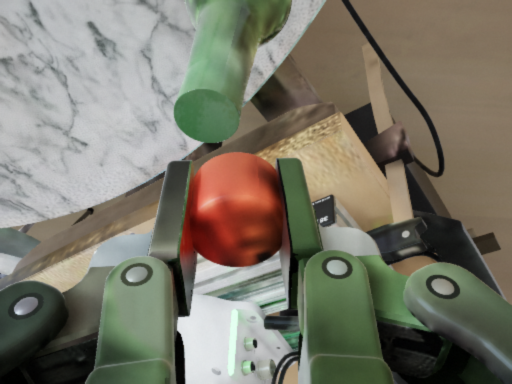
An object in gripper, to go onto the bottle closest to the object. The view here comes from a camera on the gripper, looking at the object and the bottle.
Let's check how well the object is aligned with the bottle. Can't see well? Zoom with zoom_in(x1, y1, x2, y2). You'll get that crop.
zoom_in(140, 50, 390, 300)
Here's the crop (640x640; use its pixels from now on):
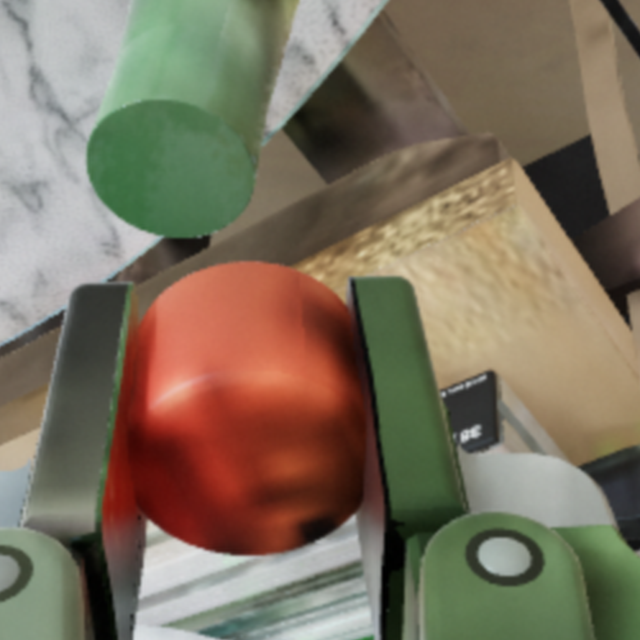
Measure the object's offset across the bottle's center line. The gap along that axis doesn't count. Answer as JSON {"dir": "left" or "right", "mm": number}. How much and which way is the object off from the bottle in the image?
{"dir": "right", "mm": 13.2}
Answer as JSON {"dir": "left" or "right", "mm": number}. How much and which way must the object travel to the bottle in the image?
{"dir": "left", "mm": 13.2}
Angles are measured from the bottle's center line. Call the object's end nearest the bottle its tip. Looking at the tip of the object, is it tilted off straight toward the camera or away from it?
Away
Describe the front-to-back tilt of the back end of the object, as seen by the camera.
Leaning toward the camera
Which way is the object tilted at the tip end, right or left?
Left
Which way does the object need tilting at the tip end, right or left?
Right
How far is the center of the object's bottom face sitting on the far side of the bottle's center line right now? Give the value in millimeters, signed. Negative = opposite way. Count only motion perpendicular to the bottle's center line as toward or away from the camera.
0.1
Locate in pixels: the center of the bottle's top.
(170, 172)
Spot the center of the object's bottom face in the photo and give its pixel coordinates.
(249, 356)
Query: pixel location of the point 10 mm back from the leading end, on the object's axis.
(251, 417)
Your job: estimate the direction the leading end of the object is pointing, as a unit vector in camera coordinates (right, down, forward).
[-0.05, -0.62, 0.78]
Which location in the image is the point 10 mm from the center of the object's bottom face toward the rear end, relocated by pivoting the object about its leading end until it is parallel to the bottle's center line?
(238, 426)
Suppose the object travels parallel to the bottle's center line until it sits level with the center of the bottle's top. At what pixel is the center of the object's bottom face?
(274, 196)
